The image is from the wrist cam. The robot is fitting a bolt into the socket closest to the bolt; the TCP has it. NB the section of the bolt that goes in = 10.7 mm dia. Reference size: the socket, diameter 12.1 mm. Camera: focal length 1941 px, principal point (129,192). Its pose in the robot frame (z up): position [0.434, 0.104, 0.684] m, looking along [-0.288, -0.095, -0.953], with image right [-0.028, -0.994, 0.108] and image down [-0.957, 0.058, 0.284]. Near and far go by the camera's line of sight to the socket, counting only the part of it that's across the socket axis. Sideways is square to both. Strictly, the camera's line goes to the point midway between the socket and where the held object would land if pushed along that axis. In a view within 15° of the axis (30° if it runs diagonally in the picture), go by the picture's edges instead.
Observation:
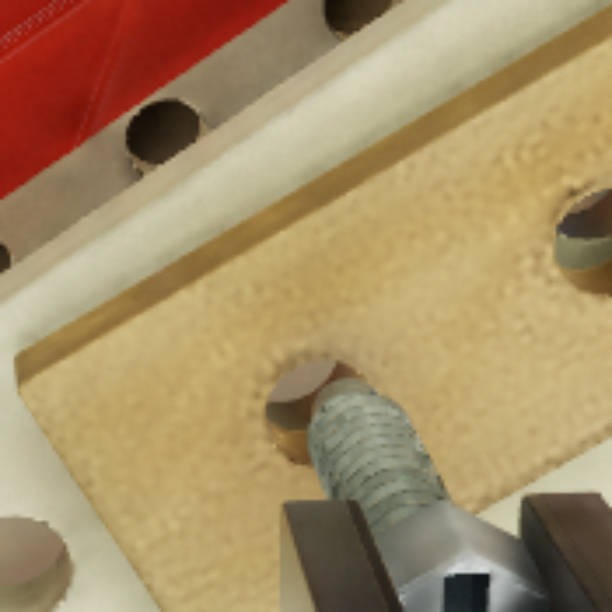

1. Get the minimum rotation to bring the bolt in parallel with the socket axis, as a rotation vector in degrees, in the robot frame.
[2, 1, 0]
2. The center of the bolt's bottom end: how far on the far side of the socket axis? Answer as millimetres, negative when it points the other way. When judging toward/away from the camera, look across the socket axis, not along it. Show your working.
Leading end at (345,407), socket at (320,413)
Gap along the axis ≈ 5.4 mm
Pushed straight in, it lands at (335,388)
Its miss has a component of 15.8 px toward the camera
Scale that way ≈ 8.29 px/mm
Offset = 15.8 / 8.29 = 1.9 mm
So: -1.9
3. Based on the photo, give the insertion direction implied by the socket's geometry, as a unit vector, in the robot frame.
[0.00, 0.00, -1.00]
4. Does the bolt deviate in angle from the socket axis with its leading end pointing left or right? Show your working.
Leading end at (345,407)
30 mm back along its center line: (406,539)
If it were straight, that would be at (415,533)
The difference has a component of 10.4 px left
At about 10.84 px/mm, that's 10.4 / 10.84 = 1.0 mm
Its back end leans asin(1.0 / 30) = 2° that way, so its leading end points right
So: right
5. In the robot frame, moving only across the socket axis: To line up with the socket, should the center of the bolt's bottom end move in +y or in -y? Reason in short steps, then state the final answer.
Move right ≈ -2.7 mm, along [0.43, -0.90, 0.00]
Move away from the camera ≈ 1.9 mm, along [-0.90, -0.43, 0.00]
y: -2.7 × -0.9 + 1.9 × -0.43 = 1.6 mm
So: +y
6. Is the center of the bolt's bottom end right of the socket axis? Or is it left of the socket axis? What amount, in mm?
2.7 mm right
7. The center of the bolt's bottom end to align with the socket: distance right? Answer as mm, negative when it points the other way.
-2.7
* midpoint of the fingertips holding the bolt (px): (436,605)
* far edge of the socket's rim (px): (344,457)
